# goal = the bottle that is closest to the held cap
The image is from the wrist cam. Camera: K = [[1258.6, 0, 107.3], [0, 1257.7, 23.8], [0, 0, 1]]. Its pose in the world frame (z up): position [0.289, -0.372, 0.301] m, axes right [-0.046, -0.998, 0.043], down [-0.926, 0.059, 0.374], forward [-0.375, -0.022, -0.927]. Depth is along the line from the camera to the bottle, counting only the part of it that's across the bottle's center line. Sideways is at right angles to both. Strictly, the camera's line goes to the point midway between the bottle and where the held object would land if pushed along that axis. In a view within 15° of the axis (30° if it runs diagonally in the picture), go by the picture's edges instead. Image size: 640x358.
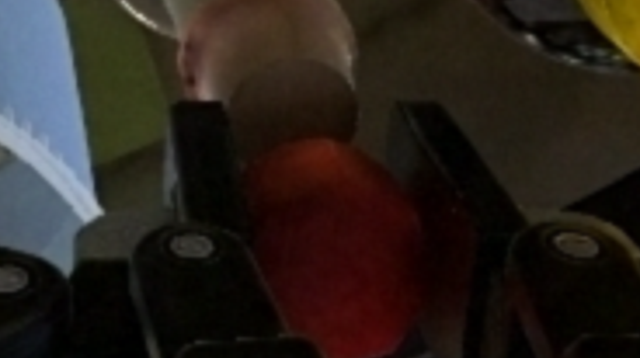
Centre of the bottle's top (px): x=292, y=119
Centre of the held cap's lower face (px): x=309, y=226
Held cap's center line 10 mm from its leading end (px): x=325, y=263
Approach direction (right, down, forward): [-0.04, -0.37, 0.93]
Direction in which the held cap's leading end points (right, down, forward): [-0.03, -0.29, 0.96]
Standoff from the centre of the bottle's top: 10.4 mm
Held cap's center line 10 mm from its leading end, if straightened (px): x=325, y=269
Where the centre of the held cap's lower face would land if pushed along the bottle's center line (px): x=295, y=187
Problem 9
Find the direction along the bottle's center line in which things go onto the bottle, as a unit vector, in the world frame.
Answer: [0.00, 0.00, -1.00]
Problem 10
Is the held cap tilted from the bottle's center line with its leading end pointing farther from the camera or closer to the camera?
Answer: Farther
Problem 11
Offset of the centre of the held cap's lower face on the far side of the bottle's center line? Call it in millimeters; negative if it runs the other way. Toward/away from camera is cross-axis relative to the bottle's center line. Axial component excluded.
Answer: 9.9
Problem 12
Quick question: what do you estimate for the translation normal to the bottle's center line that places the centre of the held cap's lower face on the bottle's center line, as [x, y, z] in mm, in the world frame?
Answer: [10.3, 0.4, 0.0]
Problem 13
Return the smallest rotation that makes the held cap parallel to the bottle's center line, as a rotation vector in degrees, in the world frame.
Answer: [0, -5, 0]
